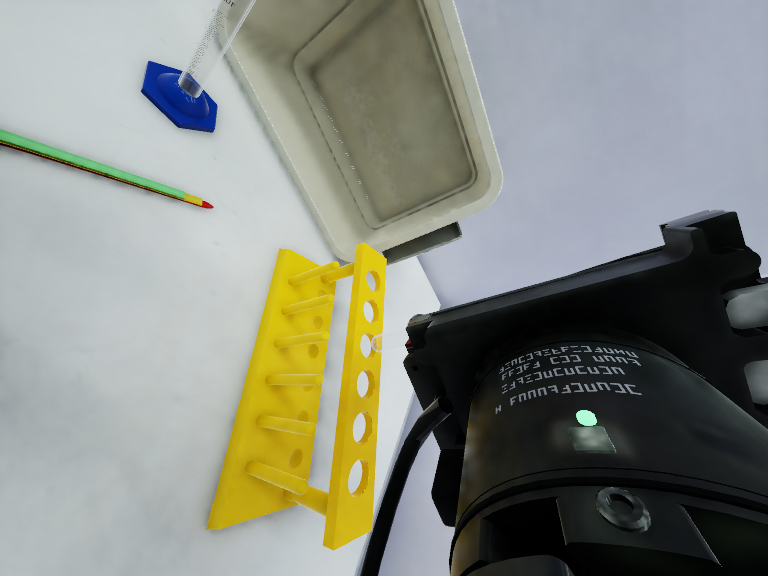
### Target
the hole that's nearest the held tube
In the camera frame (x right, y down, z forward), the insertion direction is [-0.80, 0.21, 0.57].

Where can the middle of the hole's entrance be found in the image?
[369, 345]
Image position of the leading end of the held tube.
[372, 345]
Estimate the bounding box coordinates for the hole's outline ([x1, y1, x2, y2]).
[360, 332, 377, 358]
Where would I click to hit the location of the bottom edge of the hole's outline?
[370, 358]
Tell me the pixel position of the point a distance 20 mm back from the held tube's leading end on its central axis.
[391, 340]
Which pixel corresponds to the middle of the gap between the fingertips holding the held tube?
[475, 318]
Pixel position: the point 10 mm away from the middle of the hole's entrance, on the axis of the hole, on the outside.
[378, 344]
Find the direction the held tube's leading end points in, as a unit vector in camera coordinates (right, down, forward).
[-0.83, 0.31, 0.47]
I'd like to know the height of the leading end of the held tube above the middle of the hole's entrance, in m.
0.0038
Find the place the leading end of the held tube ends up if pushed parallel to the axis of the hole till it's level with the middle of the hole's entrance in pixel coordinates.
[369, 345]
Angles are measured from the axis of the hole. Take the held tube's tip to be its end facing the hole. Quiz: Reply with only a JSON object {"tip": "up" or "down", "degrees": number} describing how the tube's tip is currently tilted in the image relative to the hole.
{"tip": "down", "degrees": 6}
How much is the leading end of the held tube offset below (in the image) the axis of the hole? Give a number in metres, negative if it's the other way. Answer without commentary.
0.0000
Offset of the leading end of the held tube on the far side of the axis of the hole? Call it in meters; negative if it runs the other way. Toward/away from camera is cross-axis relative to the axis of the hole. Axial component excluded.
0.0002
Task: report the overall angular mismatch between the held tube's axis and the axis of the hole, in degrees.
8
